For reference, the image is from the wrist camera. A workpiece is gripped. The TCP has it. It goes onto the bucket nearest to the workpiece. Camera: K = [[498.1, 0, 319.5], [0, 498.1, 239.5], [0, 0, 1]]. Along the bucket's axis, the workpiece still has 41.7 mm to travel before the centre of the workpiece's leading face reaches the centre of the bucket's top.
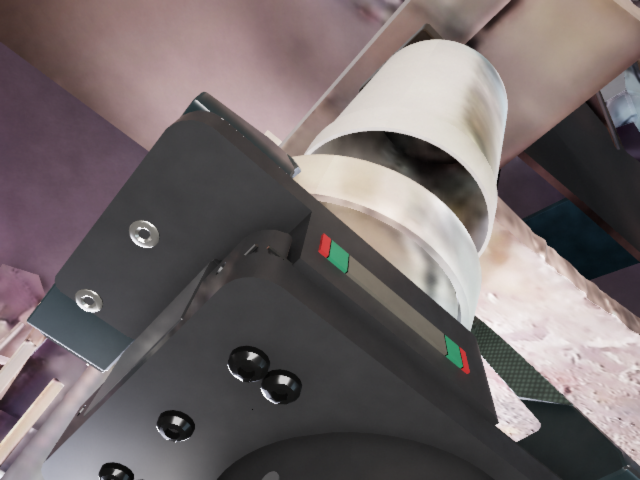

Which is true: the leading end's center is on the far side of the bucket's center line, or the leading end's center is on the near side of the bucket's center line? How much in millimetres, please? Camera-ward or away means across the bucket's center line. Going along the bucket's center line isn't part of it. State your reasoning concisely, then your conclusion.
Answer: Leading end at (343, 260), bucket at (382, 216)
Gap along the axis ≈ 41.7 mm
Pushed straight on, it lands at (372, 192)
Its miss has a component of 18.4 px to the near side
Scale that way ≈ 1.67 px/mm
Offset = 18.4 / 1.67 = 11.0 mm
Final answer: 11.0 mm to the near side
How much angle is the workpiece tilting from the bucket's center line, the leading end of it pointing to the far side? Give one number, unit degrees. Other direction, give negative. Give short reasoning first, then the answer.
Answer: Leading end at (343, 260)
10 mm back along its center line: (334, 280)
If it were straight, that would be at (334, 279)
The difference has a component of 0.3 px to the far side
At about 1.66 px/mm, that's 0.3 / 1.66 = 0.2 mm
Its back end leans asin(0.2 / 10) = 1° that way, so its leading end points to the near side
Final answer: -1
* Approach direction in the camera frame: [0.34, -0.68, 0.65]
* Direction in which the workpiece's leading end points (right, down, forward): [0.34, -0.69, 0.64]
